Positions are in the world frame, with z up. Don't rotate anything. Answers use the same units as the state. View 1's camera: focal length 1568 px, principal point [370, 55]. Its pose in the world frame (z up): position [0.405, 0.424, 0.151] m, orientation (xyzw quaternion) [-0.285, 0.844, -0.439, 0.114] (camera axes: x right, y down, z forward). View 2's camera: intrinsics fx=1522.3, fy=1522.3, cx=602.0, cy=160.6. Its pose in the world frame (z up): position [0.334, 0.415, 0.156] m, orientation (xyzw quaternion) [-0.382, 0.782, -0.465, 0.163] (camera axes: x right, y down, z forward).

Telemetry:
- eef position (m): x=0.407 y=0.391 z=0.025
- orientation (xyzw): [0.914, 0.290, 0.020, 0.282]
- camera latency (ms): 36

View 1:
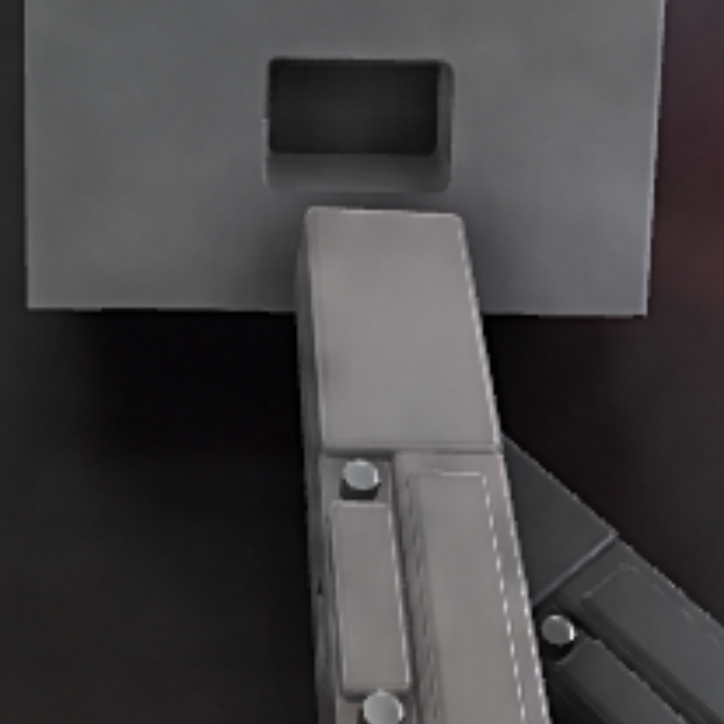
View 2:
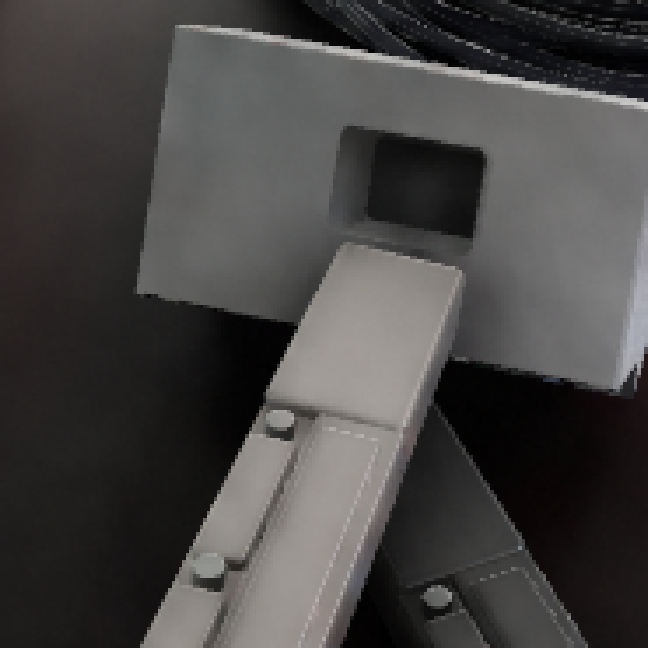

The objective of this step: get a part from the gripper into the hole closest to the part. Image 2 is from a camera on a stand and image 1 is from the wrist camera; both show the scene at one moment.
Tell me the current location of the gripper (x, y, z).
x=0.407 y=0.391 z=0.025

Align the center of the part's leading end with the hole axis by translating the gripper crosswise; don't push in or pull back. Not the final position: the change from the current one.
x=0.005 y=-0.003 z=0.012

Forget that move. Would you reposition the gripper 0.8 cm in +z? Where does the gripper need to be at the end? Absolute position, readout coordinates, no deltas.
x=0.407 y=0.391 z=0.033
